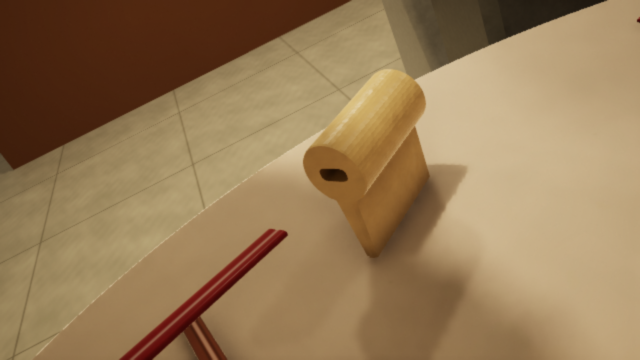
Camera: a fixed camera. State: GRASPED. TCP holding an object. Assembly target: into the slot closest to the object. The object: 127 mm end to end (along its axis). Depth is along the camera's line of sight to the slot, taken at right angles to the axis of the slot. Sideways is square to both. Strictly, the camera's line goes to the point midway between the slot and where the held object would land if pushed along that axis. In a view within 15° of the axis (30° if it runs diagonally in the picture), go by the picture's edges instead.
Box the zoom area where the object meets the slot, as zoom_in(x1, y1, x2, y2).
zoom_in(190, 120, 430, 360)
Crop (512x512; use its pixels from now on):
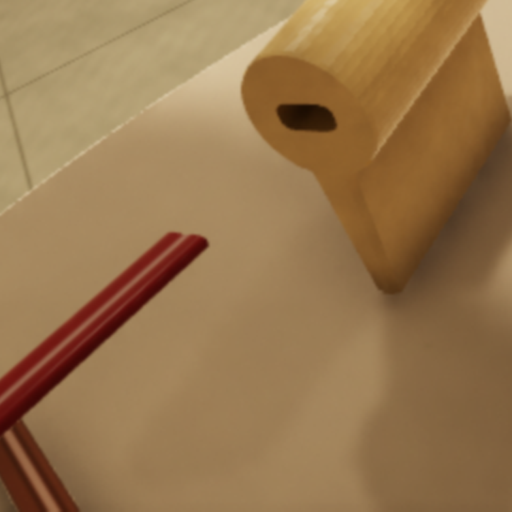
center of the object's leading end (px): [187, 240]
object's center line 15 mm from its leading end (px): [92, 324]
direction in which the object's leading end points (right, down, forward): [0.57, -0.49, 0.66]
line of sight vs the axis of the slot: 52°
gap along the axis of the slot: 23 mm
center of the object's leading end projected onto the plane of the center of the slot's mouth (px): [298, 104]
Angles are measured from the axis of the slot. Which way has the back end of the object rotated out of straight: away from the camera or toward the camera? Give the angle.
Toward the camera, 5°
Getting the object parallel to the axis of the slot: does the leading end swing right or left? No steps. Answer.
left
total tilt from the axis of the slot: 9°
